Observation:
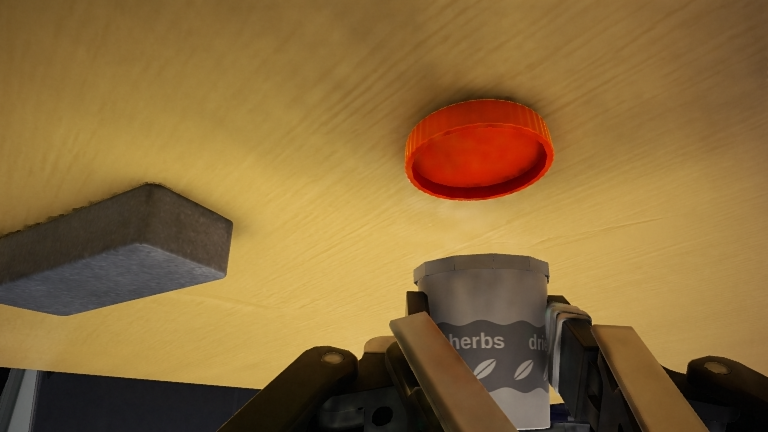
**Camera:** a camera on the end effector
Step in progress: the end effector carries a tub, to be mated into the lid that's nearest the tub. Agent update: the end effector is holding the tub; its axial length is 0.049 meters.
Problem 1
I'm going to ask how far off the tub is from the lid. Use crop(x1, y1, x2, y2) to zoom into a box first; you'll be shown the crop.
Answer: crop(260, 2, 690, 432)
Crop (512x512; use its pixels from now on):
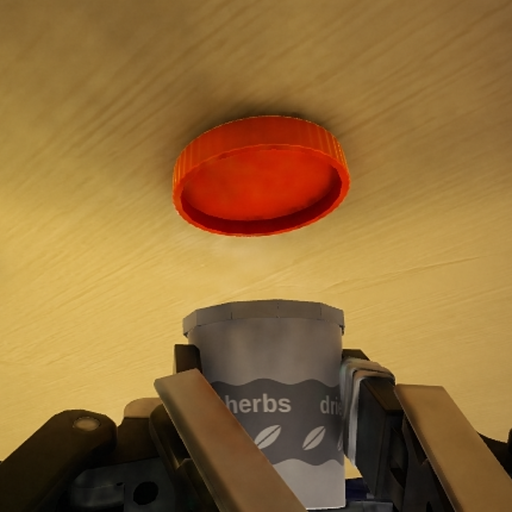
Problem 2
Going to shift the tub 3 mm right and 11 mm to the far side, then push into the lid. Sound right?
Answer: No. That move goes the wrong way. Tilt the tub's rear end 7° to the near side, pivoting on its leading end. Shift the tub 3 mm right and 11 mm to the near side. Then push it straight in.
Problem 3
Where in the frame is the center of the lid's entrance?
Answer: (259, 196)
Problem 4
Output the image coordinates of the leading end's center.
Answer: (262, 319)
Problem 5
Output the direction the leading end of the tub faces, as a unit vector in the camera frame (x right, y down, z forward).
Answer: [0.01, -0.95, 0.33]
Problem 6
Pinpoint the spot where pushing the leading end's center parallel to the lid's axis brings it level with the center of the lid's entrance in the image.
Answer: (252, 214)
